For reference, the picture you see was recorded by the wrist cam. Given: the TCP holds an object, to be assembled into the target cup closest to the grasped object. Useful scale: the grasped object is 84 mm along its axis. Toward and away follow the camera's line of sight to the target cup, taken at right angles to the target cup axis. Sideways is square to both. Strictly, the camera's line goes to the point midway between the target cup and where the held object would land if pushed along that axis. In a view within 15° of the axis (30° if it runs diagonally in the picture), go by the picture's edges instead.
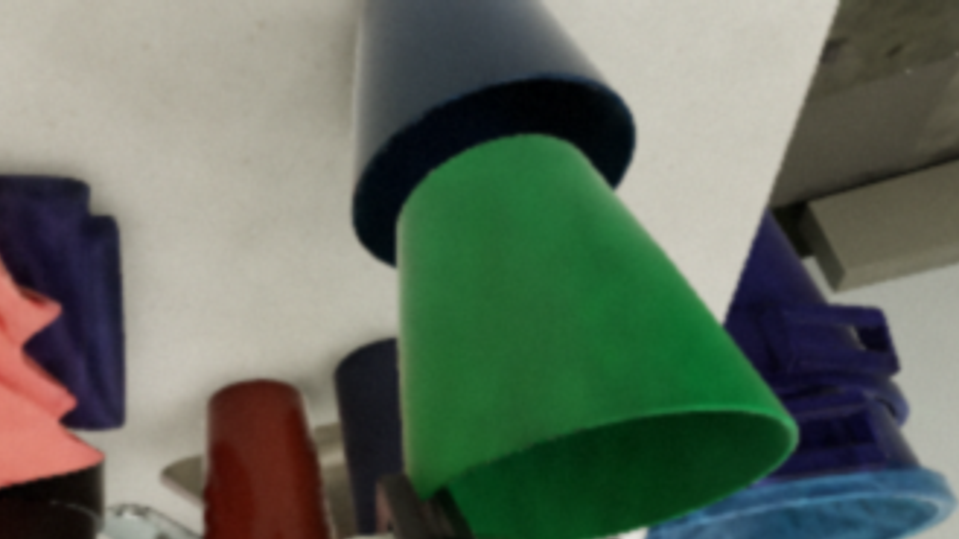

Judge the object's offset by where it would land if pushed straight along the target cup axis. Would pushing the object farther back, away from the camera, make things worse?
No
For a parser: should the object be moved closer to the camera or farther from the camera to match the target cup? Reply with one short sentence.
It should be moved farther from the camera.
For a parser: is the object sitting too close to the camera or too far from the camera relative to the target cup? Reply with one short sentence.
It is too close to the camera.
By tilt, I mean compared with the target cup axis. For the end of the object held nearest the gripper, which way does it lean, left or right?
right
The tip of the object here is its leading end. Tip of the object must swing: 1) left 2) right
2
